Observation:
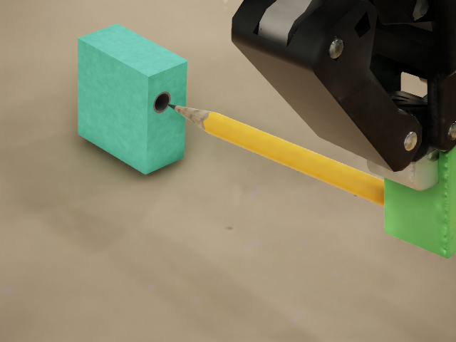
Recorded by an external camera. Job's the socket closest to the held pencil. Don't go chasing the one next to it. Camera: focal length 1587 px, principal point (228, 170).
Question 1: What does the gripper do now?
Swing the held pencil's tail end 5 deg down in the image, pivoting on its leading end. Then guide it straight in.
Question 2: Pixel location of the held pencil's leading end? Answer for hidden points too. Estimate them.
(168, 104)
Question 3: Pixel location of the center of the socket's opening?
(162, 102)
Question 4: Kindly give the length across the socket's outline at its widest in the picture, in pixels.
19
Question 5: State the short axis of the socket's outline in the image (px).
12
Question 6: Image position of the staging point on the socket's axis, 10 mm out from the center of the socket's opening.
(182, 113)
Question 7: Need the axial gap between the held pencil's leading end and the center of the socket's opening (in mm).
2.9
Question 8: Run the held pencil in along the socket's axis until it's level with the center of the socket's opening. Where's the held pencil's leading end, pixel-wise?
(162, 101)
